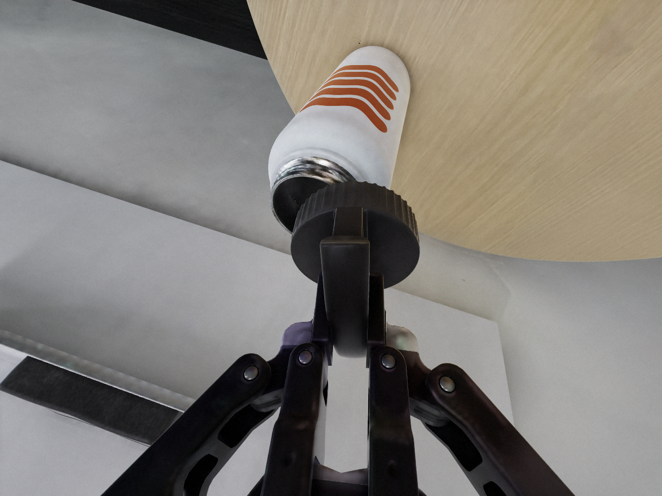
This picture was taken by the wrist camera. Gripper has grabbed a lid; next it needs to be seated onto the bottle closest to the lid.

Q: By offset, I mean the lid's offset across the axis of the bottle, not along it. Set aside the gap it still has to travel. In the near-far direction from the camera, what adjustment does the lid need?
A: Move it farther from the camera.

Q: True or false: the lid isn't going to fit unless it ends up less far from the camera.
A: False

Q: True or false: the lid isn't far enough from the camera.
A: True

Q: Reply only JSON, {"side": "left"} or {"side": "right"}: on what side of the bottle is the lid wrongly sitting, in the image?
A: {"side": "right"}

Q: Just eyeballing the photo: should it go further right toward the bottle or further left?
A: It should go further left.

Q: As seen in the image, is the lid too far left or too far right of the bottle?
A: Too far right

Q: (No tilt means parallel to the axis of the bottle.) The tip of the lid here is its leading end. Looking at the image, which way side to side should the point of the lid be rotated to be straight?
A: Right
